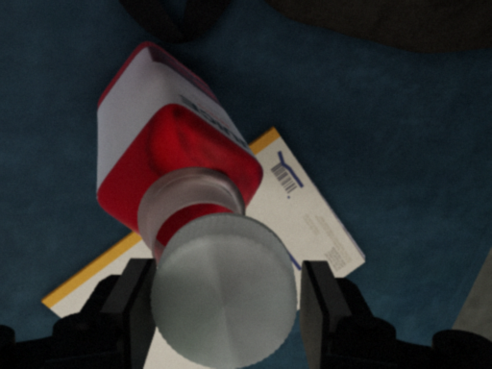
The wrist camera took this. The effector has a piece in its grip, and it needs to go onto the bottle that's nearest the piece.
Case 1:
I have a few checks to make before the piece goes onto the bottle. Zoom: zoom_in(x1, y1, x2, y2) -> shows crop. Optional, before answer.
zoom_in(70, 99, 340, 369)
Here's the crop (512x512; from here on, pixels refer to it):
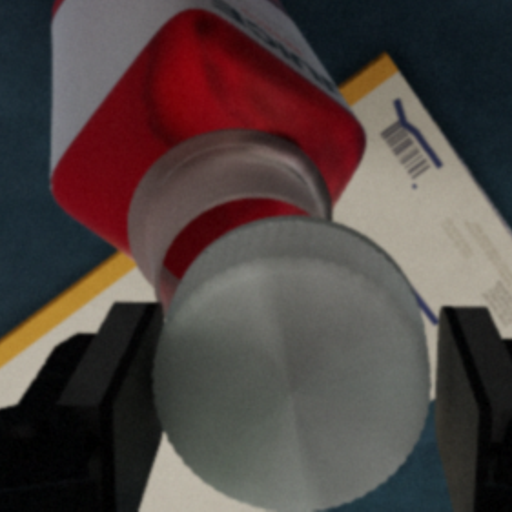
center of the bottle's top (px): (250, 277)
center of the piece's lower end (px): (296, 337)
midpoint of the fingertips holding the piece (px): (299, 378)
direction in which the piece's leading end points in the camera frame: [-0.01, -0.25, 0.97]
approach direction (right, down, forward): [-0.25, -0.42, 0.87]
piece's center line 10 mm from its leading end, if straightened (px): (310, 375)
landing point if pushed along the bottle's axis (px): (267, 261)

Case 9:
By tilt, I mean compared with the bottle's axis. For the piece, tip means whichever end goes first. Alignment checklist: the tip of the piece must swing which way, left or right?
left

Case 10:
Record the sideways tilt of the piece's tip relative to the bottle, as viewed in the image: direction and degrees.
Right, 10°

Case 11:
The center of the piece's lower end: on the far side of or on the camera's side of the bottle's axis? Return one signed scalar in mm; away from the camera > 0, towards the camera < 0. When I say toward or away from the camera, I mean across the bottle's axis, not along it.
-2.1

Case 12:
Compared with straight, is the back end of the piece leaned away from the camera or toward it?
Toward the camera

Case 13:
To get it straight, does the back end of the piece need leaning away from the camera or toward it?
Away from the camera
